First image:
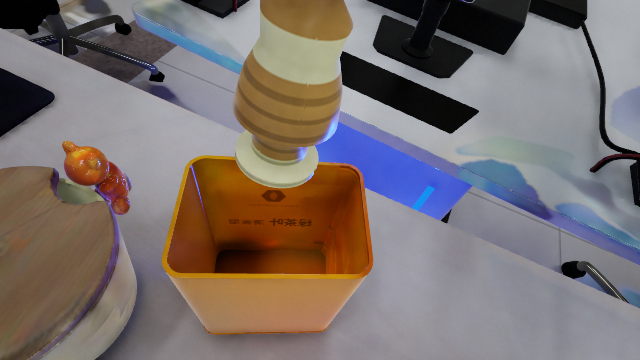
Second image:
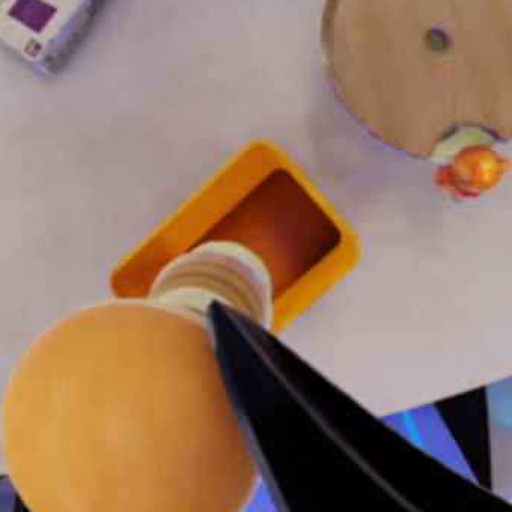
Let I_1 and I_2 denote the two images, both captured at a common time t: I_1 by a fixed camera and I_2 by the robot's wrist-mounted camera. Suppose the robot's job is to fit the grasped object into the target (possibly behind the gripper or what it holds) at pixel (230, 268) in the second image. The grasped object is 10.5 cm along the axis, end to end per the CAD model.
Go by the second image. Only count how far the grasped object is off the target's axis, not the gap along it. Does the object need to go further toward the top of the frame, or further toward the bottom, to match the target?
Further toward the top
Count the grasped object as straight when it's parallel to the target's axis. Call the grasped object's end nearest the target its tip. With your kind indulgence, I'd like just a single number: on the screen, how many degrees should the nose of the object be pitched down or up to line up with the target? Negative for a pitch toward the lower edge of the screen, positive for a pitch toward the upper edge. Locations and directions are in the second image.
-9.0°
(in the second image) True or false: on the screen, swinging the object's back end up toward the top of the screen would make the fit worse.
False
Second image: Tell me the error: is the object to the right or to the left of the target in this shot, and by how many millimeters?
To the right, 3.2 millimeters
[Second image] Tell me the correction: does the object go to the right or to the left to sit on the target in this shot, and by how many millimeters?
To the left, 3.2 millimeters
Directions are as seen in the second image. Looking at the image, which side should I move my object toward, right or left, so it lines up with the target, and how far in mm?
Left, 3.2 mm
